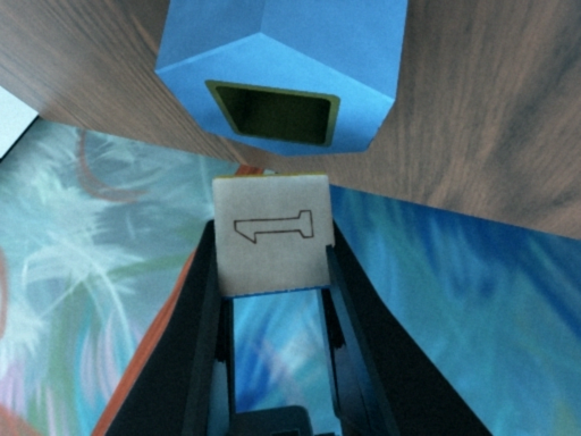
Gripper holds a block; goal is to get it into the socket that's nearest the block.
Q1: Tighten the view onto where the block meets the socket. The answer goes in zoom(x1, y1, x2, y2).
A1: zoom(160, 30, 460, 330)
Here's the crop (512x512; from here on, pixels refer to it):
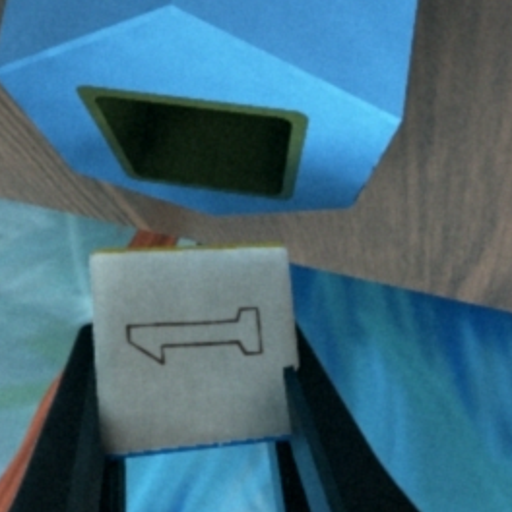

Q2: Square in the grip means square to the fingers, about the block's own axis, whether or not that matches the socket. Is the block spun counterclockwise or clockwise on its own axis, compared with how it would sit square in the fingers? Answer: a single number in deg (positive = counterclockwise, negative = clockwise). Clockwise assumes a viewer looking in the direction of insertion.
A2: -7

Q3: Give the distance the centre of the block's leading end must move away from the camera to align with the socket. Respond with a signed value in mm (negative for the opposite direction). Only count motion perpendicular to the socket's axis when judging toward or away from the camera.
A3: -0.9

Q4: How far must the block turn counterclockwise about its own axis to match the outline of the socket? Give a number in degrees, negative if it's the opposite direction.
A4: 14

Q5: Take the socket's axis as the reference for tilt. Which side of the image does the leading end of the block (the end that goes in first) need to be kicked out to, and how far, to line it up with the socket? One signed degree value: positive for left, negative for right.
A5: -14°

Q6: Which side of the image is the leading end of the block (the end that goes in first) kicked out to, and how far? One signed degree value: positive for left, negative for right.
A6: 14°

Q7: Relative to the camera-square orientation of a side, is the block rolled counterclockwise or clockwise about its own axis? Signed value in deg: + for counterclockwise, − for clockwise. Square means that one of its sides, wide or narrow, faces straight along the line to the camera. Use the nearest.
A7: -7
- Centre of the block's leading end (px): (181, 265)
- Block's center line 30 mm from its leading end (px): (194, 434)
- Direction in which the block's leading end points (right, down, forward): [-0.08, -0.99, 0.09]
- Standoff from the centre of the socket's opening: 21.0 mm
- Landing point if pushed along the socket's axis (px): (201, 155)
